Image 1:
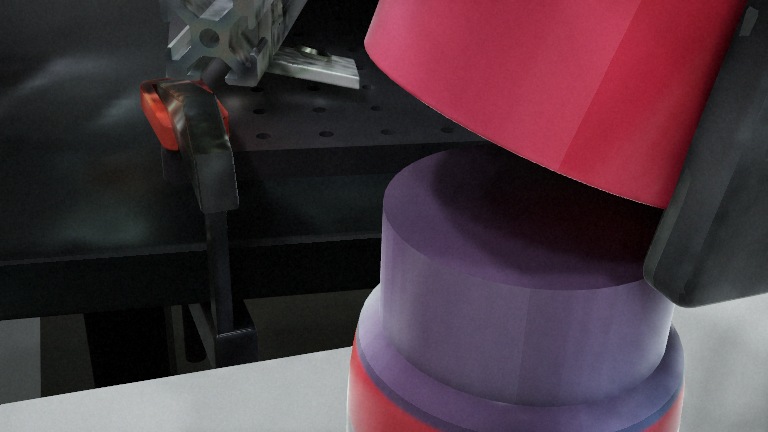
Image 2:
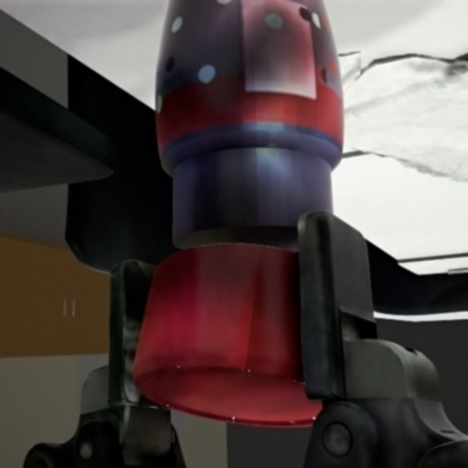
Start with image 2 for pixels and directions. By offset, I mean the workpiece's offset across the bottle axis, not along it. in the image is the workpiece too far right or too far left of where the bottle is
too far left
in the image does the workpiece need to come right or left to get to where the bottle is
right
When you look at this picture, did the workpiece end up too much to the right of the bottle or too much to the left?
left
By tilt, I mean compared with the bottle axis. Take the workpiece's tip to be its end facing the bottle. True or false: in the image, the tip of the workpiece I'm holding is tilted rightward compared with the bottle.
True
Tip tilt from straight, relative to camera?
19° away from the camera.
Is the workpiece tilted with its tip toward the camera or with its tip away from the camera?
It's tilted 19° with its tip away from the camera.
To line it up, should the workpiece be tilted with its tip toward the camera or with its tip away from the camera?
Tilt it 19° with its tip toward the camera.
